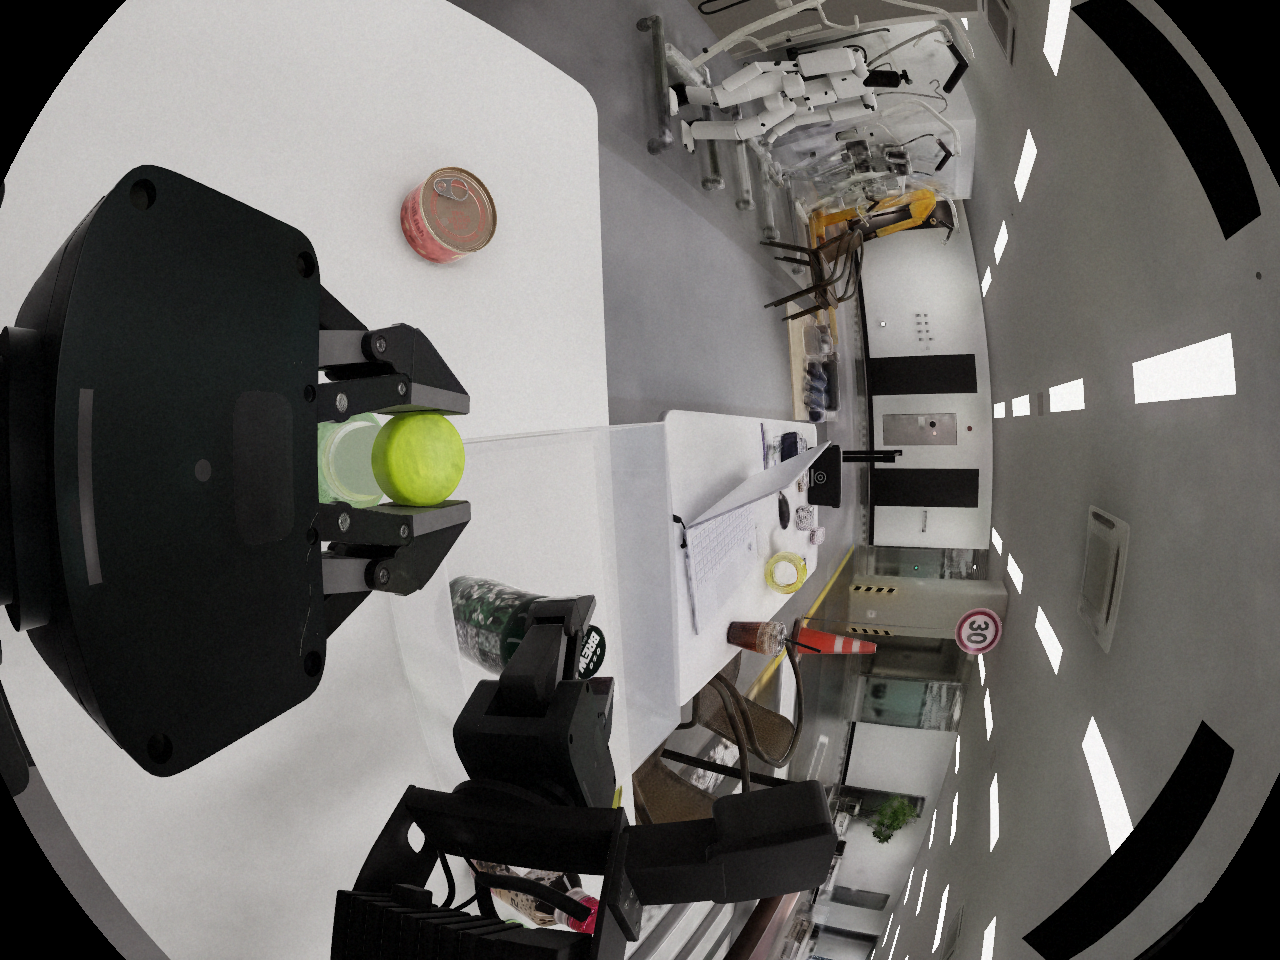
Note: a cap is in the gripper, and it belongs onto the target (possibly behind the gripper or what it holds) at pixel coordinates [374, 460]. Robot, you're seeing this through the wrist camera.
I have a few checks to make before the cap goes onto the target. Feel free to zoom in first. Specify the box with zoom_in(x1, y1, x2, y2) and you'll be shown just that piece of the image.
zoom_in(310, 380, 480, 550)
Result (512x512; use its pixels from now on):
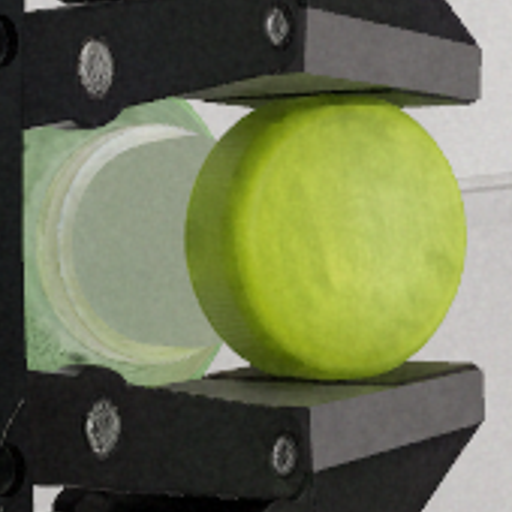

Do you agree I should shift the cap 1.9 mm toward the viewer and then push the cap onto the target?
Yes. It's already straight, so go ahead.
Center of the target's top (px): [194, 241]
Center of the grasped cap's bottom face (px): [307, 237]
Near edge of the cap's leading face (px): [182, 244]
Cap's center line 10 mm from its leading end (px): [351, 236]
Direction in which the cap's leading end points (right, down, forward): [-0.82, -0.02, 0.57]
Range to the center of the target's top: 18.7 cm
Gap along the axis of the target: 25.3 mm
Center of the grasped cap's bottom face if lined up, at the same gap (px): [292, 236]
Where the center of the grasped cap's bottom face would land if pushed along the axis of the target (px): [207, 243]
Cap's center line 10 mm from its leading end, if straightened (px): [354, 235]
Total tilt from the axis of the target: 1.7 deg
